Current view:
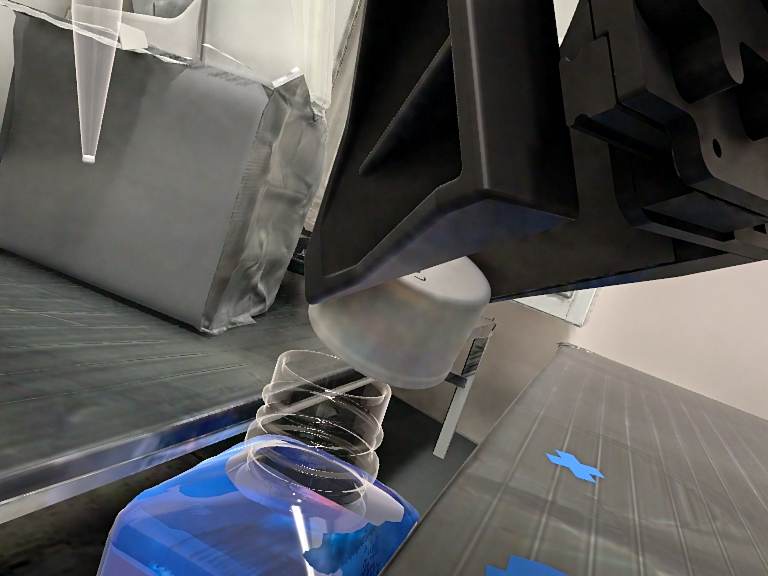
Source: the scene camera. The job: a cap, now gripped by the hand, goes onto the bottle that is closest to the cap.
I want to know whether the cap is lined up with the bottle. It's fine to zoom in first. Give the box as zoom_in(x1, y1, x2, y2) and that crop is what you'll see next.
zoom_in(220, 250, 500, 530)
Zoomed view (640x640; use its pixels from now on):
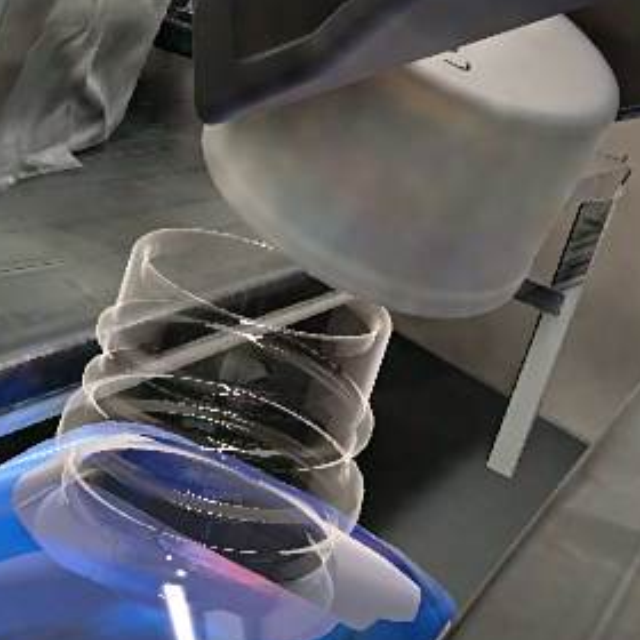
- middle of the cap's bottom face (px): (366,195)
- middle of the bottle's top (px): (264,279)
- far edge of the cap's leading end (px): (394,122)
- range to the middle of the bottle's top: 16.9 cm
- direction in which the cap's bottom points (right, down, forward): [-0.42, 0.80, 0.43]
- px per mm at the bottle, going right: 8.2
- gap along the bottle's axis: 15.3 mm
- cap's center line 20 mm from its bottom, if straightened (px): (422,31)
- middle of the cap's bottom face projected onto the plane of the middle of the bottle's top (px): (323,316)

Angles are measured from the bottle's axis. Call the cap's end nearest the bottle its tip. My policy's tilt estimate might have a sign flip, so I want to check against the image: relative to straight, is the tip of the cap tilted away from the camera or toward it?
The tip is tilted away from the camera.

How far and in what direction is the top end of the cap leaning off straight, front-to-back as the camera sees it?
18° toward the camera

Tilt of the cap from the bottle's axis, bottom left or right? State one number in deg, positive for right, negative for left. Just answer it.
-8

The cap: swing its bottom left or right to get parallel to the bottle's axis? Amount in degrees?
right, 8°

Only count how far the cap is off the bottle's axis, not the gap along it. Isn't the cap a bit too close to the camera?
Yes

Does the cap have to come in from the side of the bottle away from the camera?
No
